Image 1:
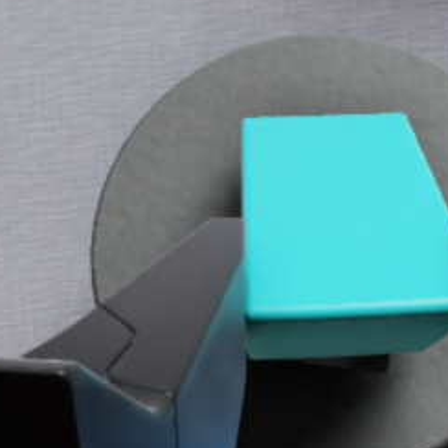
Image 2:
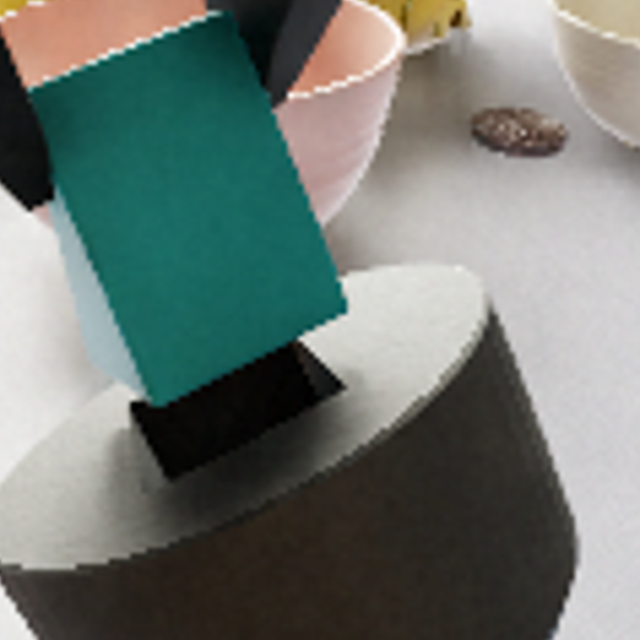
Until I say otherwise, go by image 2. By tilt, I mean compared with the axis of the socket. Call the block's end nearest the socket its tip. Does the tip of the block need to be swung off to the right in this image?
Yes.
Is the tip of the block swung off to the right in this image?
No.
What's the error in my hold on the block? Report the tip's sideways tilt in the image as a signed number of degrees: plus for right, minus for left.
-4.6°
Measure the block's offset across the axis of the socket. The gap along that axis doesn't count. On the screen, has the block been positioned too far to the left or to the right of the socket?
It has been positioned too far to the right.
